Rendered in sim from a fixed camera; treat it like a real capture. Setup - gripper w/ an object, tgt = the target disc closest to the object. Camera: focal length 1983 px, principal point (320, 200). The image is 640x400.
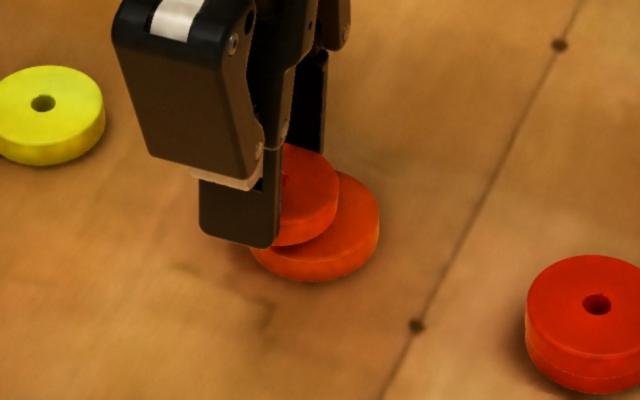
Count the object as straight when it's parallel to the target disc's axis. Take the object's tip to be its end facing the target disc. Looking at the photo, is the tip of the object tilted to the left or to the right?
To the left.
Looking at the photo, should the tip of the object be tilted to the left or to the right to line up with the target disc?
To the right.
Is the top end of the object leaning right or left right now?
Right
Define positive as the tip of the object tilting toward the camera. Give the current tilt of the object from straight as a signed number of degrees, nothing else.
4.0
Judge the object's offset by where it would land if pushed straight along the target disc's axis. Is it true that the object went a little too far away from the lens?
No
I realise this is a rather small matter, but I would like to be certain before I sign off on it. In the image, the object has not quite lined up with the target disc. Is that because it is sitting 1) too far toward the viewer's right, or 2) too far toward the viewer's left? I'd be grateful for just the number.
2
